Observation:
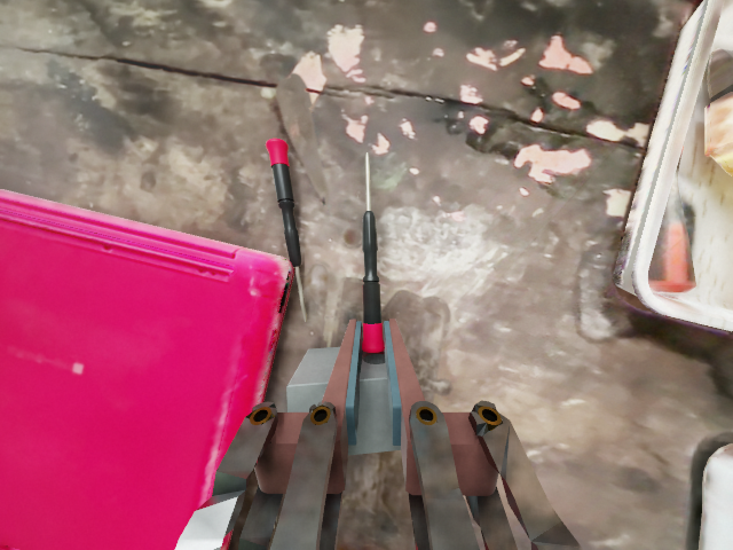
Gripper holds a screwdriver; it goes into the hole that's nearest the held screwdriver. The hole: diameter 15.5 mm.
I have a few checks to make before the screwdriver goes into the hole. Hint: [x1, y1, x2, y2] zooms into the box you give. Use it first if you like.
[320, 250, 440, 370]
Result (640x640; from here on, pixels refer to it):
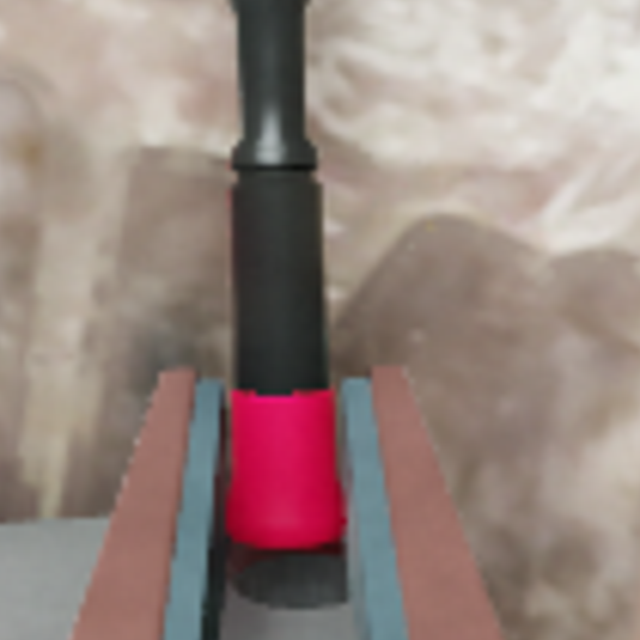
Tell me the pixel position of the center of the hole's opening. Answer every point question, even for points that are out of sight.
[303, 580]
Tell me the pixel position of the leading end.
[286, 530]
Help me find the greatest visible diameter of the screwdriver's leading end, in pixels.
129 px
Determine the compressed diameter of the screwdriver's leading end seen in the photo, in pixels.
36 px
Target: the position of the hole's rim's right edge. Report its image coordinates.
[374, 577]
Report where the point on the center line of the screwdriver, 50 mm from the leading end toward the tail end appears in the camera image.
[272, 90]
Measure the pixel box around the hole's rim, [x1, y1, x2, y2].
[232, 554, 374, 609]
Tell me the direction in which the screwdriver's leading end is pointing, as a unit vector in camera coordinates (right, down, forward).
[0.03, 1.00, -0.07]
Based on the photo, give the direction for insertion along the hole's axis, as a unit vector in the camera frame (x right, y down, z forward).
[0.04, 1.00, -0.01]
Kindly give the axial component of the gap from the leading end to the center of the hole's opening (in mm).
4.1 mm
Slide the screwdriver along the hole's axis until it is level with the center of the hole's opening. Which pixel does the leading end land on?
[288, 566]
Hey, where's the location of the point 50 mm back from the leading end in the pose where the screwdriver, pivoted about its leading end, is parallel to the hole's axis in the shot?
[268, 88]
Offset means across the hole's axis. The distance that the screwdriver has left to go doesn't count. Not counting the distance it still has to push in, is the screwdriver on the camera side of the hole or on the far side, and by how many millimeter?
On the far side, 4.2 mm.
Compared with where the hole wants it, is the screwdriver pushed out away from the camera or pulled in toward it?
Pushed out
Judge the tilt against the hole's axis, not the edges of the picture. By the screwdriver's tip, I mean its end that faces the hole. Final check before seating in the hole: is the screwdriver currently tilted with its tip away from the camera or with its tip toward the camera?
It is tilted with its tip 4° toward the camera.
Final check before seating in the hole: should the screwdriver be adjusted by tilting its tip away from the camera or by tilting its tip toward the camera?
It should be adjusted by tilting its tip 4° away from the camera.
